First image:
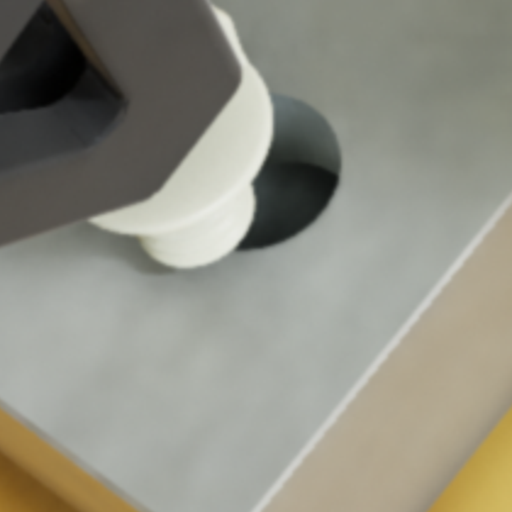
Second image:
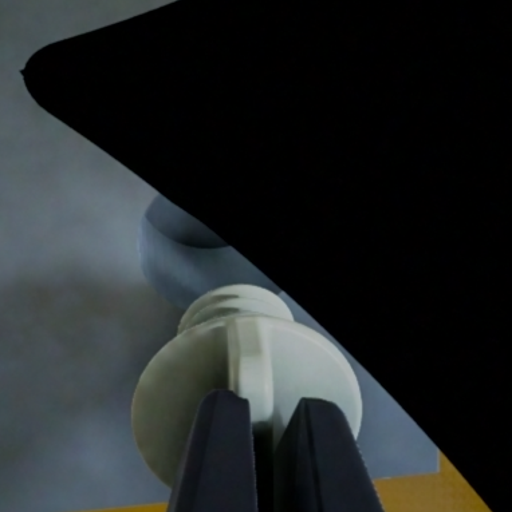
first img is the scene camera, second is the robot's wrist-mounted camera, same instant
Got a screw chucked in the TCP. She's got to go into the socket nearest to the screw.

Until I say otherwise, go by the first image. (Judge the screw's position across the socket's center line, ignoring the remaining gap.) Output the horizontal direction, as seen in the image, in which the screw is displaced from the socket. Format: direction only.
left
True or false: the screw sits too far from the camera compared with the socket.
False
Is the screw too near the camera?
Yes
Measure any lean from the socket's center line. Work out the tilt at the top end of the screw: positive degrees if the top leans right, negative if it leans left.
+2°
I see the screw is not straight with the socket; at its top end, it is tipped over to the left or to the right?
It is tipped to the right.
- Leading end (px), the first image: (197, 218)
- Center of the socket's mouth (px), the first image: (252, 170)
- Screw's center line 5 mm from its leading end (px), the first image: (185, 191)
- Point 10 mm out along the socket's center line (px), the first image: (229, 119)
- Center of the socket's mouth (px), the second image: (222, 243)
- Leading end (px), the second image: (236, 327)
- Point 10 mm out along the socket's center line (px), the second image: (231, 296)
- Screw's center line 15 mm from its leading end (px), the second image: (249, 416)
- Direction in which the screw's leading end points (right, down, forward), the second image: [-0.05, -0.39, 0.92]
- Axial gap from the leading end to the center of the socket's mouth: 3.5 mm
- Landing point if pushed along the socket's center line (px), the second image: (233, 308)
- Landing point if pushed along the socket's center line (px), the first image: (205, 235)
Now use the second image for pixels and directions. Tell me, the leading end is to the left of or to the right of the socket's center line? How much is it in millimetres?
0.0 mm
